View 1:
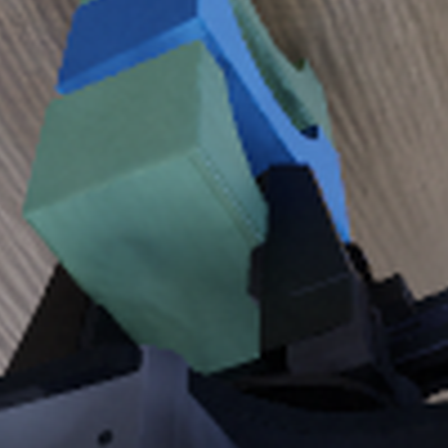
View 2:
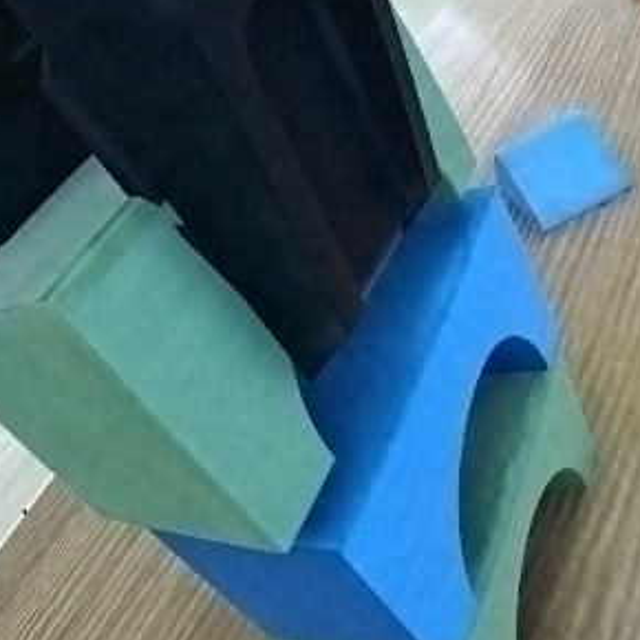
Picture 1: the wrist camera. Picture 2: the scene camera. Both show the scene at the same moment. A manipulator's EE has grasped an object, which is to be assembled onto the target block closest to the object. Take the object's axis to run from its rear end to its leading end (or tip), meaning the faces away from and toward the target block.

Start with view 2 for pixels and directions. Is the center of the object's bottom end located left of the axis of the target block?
Yes
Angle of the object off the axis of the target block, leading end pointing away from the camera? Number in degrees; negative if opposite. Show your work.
Leading end at (307, 325)
10 mm back along its center line: (262, 264)
If it were straight, that would be at (263, 263)
The difference has a component of 0.1 px closer to the camera
At about 3.39 px/mm, that's 0.1 / 3.39 = 0.0 mm
Its rear end leans asin(0.0 / 10) = 0° that way
Final answer: 0
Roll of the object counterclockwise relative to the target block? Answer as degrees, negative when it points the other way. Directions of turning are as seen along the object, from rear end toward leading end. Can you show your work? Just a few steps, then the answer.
Across its leading end, its midline runs from (181, 537) to (392, 182)
Matched to the target block, that would run from (187, 538) to (386, 184)
So it's rolled about 2° clockwise
Final answer: -2
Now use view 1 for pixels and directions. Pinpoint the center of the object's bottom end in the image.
(206, 192)
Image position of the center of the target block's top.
(210, 173)
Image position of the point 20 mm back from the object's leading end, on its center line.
(205, 269)
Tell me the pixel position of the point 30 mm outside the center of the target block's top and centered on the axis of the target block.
(208, 287)
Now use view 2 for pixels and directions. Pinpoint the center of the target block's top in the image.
(334, 334)
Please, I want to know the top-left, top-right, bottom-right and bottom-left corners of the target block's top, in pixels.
(329, 217), (497, 177), (341, 553), (136, 525)
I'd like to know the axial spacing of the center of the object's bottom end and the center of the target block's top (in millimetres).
3.2
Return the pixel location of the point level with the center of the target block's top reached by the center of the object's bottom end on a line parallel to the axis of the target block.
(320, 344)
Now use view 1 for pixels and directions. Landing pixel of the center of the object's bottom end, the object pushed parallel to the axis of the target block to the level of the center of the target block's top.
(206, 181)
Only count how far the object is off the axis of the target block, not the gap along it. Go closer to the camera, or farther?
Closer.
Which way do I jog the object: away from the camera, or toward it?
toward
